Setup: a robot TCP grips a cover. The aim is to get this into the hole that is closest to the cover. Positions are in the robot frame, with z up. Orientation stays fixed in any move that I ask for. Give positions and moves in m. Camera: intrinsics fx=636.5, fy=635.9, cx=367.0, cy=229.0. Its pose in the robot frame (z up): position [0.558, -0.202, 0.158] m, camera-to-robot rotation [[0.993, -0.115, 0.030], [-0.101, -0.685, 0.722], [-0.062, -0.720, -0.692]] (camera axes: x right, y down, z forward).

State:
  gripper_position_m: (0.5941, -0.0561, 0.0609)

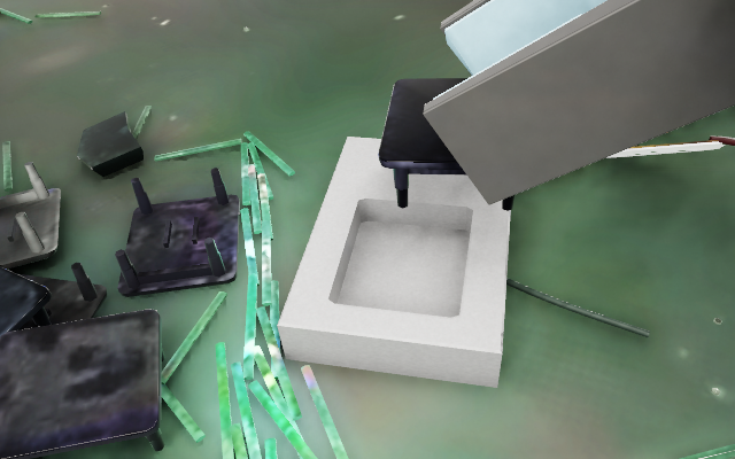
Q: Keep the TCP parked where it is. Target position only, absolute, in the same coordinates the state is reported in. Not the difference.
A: (0.5941, -0.0561, 0.0609)
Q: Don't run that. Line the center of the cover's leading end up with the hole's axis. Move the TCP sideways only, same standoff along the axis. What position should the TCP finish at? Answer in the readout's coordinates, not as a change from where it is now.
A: (0.5765, -0.0659, 0.0609)
